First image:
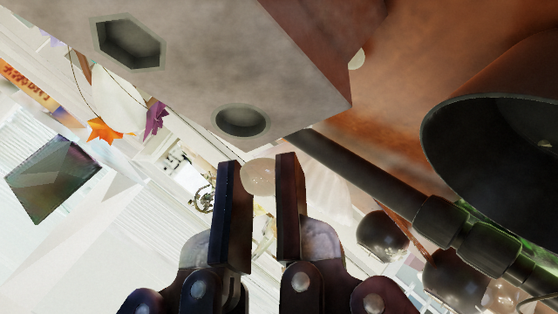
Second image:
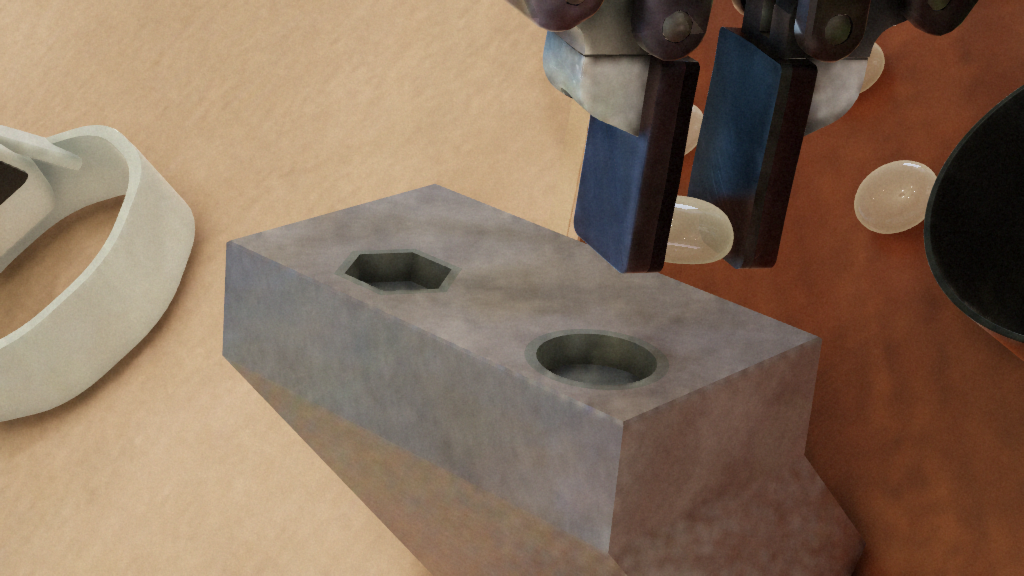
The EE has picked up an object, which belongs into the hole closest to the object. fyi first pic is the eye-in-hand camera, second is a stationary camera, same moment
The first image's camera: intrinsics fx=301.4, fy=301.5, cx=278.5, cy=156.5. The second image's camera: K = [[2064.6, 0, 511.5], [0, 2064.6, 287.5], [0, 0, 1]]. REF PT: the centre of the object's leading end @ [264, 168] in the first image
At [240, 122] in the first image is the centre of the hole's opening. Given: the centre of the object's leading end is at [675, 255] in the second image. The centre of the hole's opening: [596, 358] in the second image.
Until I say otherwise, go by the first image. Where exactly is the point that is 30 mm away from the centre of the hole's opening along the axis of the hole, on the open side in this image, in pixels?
[232, 186]
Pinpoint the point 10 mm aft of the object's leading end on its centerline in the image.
[263, 190]
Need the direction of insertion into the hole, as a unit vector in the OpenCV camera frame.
[0.04, -0.86, 0.51]
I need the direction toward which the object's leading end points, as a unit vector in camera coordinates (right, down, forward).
[0.01, -0.79, 0.61]
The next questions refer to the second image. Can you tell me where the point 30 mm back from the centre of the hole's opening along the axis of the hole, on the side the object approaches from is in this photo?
[614, 199]
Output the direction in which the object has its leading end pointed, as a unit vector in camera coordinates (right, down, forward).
[-0.09, 0.96, 0.26]
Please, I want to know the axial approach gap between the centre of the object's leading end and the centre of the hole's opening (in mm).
20.8 mm
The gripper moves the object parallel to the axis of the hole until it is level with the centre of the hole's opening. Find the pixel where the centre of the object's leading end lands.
[661, 364]
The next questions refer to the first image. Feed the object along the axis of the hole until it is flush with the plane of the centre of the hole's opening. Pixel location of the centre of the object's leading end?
[267, 126]
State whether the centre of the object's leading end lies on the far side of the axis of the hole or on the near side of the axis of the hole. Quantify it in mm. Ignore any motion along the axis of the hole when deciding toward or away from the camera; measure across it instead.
far side, 0.5 mm
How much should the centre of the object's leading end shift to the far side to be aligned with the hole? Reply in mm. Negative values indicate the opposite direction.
-0.5
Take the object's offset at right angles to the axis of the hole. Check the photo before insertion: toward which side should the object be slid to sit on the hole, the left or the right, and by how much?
The left, 11.4 mm
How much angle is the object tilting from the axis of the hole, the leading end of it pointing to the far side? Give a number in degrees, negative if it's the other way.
7
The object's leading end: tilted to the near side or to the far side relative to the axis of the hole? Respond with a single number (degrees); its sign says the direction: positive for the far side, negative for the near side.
7
